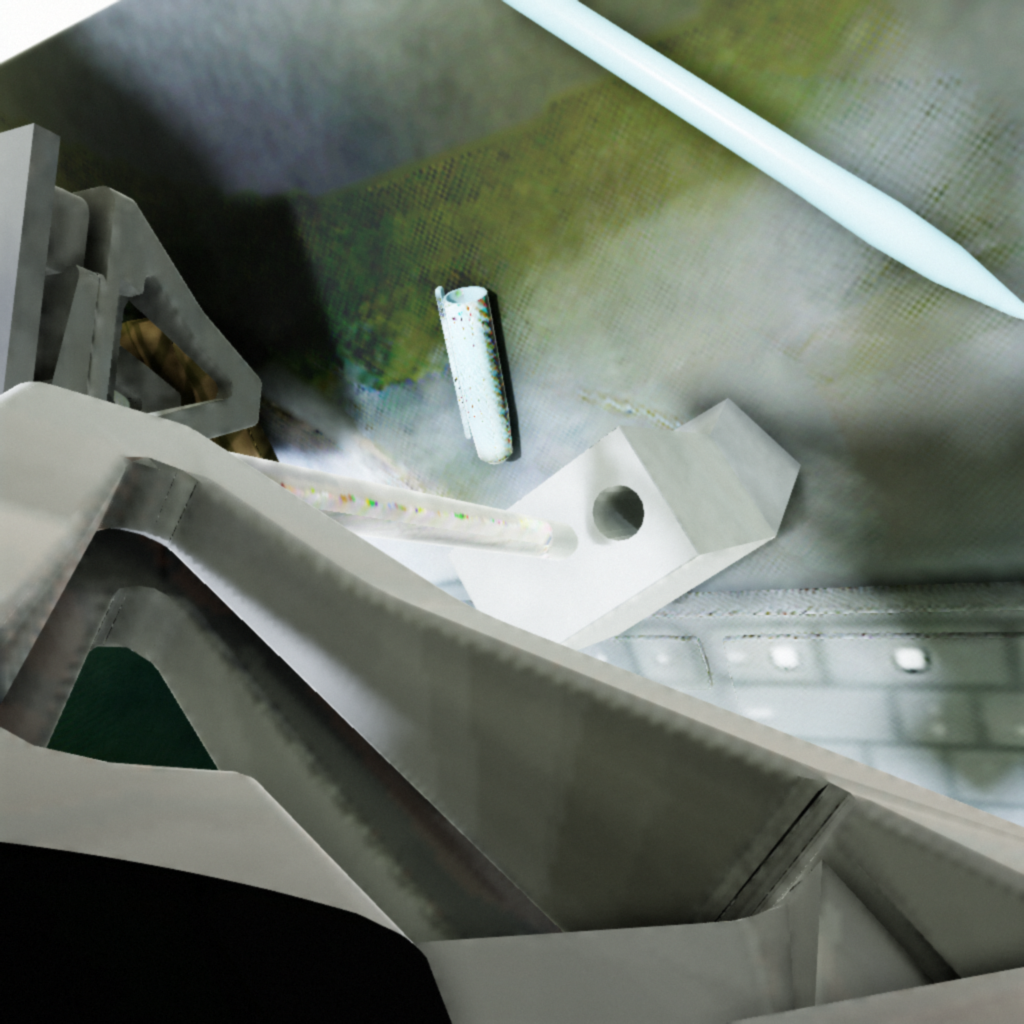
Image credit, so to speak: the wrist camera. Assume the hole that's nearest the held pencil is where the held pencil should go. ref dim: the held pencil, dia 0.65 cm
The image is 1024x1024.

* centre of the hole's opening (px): (618, 512)
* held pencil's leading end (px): (566, 542)
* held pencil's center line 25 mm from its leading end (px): (497, 530)
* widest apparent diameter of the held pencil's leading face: 32 px
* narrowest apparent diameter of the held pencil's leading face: 29 px
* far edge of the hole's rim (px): (592, 516)
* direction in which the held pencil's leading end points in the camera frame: [0.46, 0.10, 0.88]
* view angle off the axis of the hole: 23°
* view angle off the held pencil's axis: 25°
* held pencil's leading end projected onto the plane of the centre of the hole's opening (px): (605, 536)
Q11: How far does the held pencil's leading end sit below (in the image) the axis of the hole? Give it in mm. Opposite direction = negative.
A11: +4.1
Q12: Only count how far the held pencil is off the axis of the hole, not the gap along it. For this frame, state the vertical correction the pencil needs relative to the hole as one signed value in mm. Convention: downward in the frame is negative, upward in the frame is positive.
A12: +4.1 mm
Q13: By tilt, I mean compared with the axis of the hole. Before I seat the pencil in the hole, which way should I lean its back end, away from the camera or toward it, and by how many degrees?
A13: Away from the camera, by 3 degrees.
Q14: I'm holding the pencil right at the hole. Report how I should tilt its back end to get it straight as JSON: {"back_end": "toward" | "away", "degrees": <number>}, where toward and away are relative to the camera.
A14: {"back_end": "away", "degrees": 3}
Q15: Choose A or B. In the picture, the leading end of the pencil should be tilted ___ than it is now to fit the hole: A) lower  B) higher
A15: B
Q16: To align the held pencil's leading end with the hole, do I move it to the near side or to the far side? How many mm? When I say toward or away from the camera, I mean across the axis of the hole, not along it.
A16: 3.1 mm to the near side
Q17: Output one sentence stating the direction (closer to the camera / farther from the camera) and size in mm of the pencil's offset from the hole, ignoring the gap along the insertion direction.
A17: The pencil is 3.1 mm farther from the camera.
